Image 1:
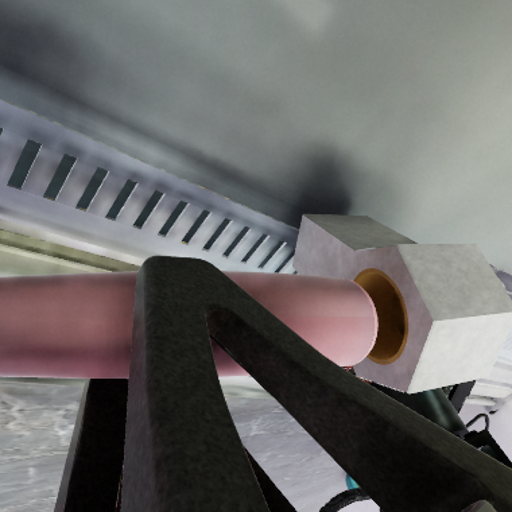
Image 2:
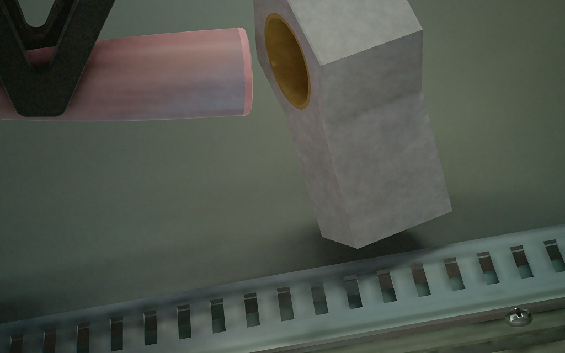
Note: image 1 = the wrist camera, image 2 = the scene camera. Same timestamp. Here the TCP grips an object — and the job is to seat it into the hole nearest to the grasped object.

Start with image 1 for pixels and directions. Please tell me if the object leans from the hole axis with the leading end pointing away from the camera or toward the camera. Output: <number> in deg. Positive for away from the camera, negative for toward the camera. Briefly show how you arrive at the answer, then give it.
If it were straight, the object would be seen about 56° from end-on
It's seen about 36° from end-on
Its back end leans 56 - 36 = 20° toward the camera, so its leading end points away from the camera
Final answer: 20
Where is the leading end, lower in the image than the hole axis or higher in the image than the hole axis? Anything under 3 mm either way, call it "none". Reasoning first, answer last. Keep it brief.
Leading end at [343, 319], hole at [374, 315]
Gap along the axis ≈ 13.2 mm
Pushed straight in, it lands at [376, 316]
Its miss has a component of 0.8 px down in the image
Scale that way ≈ 3.01 px/mm
Offset = 0.8 / 3.01 = 0.3 mm
Final answer: none
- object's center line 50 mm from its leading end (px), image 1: [219, 330]
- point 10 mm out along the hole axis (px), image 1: [350, 317]
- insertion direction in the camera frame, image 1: [0.90, 0.00, 0.43]
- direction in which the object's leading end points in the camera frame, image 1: [0.69, 0.08, 0.72]
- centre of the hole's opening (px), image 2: [287, 61]
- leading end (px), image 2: [249, 72]
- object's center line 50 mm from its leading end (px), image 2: [91, 75]
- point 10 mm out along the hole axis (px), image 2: [259, 71]
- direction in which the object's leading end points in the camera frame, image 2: [0.98, -0.03, 0.17]
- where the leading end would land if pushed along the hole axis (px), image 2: [286, 59]
